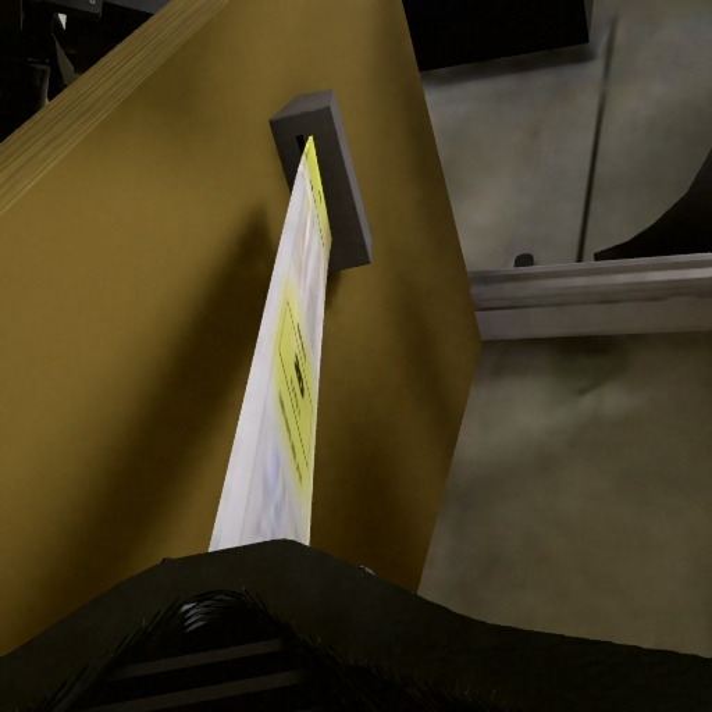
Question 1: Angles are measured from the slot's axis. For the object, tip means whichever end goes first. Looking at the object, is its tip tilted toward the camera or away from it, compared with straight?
away
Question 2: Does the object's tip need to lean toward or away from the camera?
It needs to lean toward the camera.
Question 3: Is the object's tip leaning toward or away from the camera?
It's leaning away from the camera.
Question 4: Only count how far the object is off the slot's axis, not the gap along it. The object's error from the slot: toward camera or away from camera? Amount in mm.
Toward camera, 7 mm.
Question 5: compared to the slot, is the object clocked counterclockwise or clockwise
clockwise
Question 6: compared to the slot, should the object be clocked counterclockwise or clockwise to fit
counterclockwise
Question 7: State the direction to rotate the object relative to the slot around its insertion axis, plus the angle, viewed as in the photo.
counterclockwise, 4°
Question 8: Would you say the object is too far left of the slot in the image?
No
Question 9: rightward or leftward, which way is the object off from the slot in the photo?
rightward
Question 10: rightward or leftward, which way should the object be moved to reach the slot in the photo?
leftward
